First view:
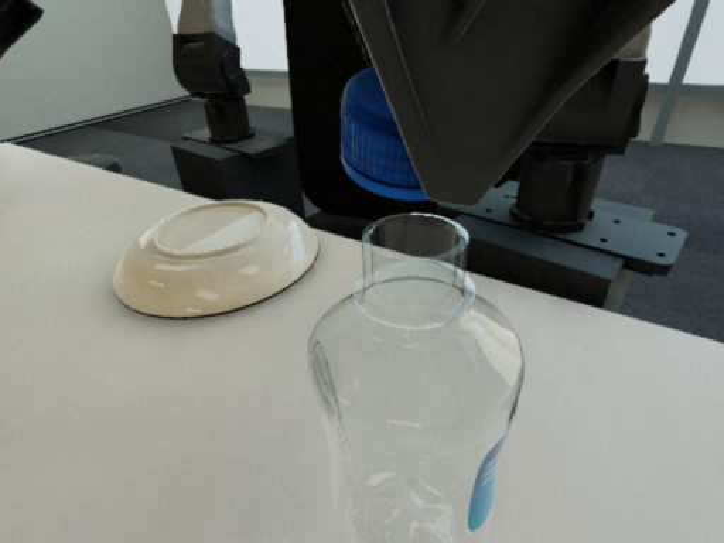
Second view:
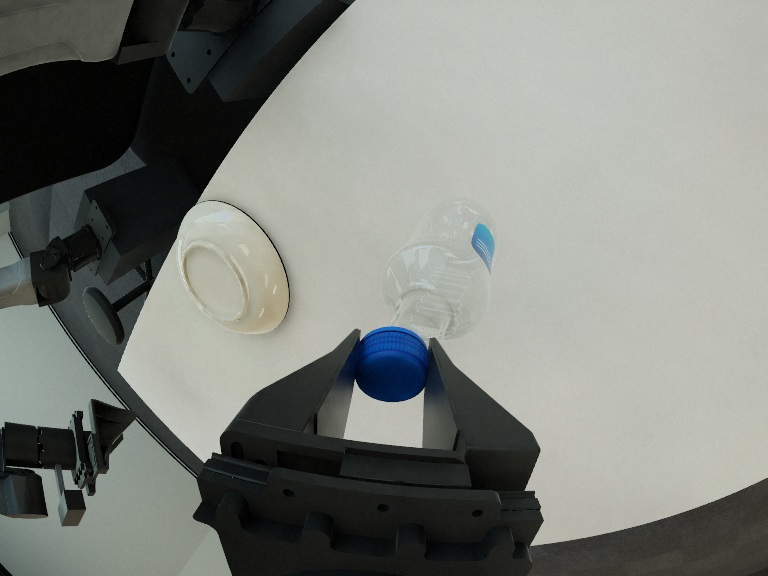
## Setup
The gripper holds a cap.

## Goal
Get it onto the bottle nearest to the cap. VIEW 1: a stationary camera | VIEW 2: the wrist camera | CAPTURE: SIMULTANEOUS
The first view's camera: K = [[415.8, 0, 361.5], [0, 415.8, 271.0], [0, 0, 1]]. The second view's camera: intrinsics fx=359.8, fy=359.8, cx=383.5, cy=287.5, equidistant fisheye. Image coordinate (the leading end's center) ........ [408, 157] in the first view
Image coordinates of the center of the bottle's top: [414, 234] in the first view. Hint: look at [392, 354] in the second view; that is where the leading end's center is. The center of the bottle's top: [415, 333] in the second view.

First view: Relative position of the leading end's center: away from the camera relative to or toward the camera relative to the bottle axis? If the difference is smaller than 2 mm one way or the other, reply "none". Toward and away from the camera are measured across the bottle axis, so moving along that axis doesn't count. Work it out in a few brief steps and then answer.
The first view: leading end at [408, 157], bottle at [414, 234]
The second view: leading end at [392, 354], bottle at [415, 333]
Let g be the gap along the axis, d the offset away from the first view's camera, and s the offset to the right in the first view
s ≈ -1.7 mm
In the first view it looks 18.3 mm out along the axis: 0.88 g + 0.47 d = 18.3
In the second view it looks -5.4 mm across the axis (right is positive): -1.0 d + 0.06 s = -5.4
Solving: g = 18.0 mm, d = 5.3 mm
Answer: Away
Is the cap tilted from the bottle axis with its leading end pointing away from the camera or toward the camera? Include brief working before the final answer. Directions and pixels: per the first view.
If it were straight, the cap would be seen about 72° from end-on
It's seen about 56° from end-on
Its tail end leans 72 - 56 = 16° toward the camera, so its leading end points away from the camera
Answer: Away
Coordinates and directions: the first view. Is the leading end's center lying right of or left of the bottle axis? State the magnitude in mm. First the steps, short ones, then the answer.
Leading end at [408, 157], bottle at [414, 234]
Gap along the axis ≈ 18.0 mm
Pushed straight on, it lands at [407, 224]
Its miss has a component of 6.5 px left
Scale that way ≈ 3.92 px/mm
Offset = 6.5 / 3.92 = 1.7 mm
Answer: Left, 1.7 mm
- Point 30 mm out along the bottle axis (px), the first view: [416, 109]
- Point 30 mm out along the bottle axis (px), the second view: [395, 375]
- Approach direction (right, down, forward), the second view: [0.34, -0.49, 0.80]
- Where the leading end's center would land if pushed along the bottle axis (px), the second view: [404, 331]
